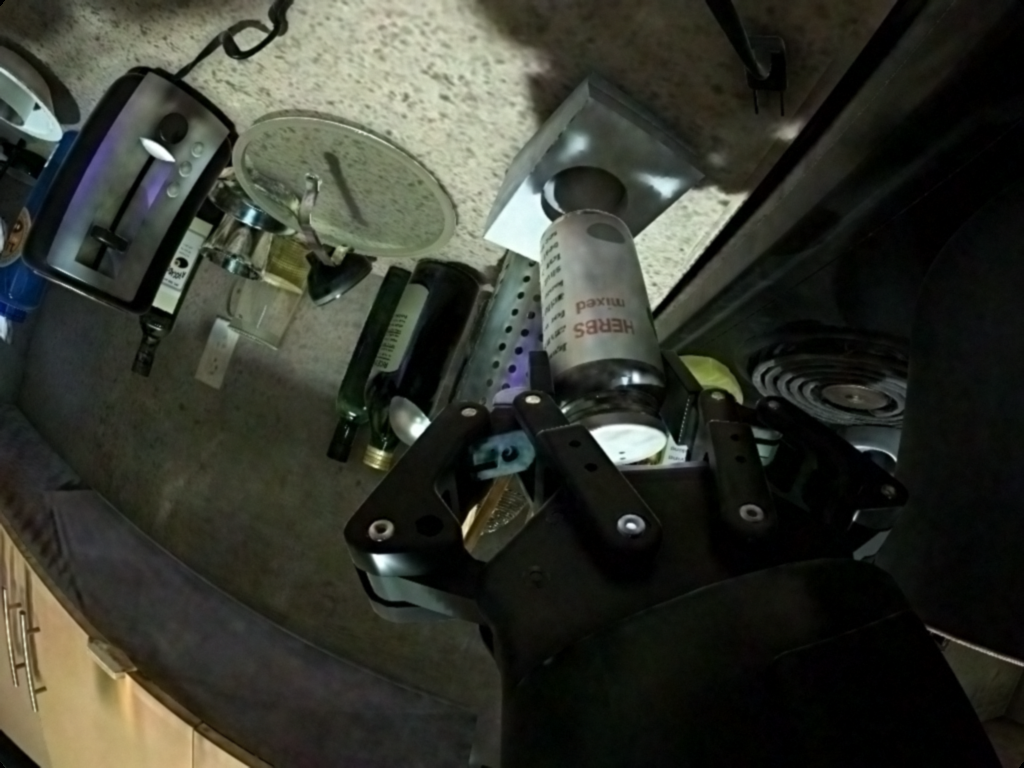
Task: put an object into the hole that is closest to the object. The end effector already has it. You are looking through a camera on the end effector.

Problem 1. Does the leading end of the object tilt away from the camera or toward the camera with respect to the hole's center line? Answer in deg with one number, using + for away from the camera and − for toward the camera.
+2
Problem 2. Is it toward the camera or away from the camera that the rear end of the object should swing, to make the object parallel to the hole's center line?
Away
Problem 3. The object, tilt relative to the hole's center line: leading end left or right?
Left
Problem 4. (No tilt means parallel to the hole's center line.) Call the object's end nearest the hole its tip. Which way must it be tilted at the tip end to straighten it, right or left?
right
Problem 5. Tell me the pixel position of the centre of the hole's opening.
(584, 201)
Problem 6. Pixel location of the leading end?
(585, 242)
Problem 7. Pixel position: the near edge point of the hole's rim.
(583, 165)
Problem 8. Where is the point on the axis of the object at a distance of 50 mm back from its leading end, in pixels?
(597, 323)
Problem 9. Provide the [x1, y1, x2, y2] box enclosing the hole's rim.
[540, 166, 628, 232]
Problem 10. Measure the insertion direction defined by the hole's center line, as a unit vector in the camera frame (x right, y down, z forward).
[0.09, -0.88, 0.46]
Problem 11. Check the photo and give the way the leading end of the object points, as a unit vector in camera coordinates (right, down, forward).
[0.00, -0.87, 0.50]
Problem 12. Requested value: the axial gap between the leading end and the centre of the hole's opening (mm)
32.7 mm
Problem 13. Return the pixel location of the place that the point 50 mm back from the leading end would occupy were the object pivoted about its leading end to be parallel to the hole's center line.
(586, 325)
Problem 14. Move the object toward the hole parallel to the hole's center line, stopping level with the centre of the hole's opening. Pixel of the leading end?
(584, 201)
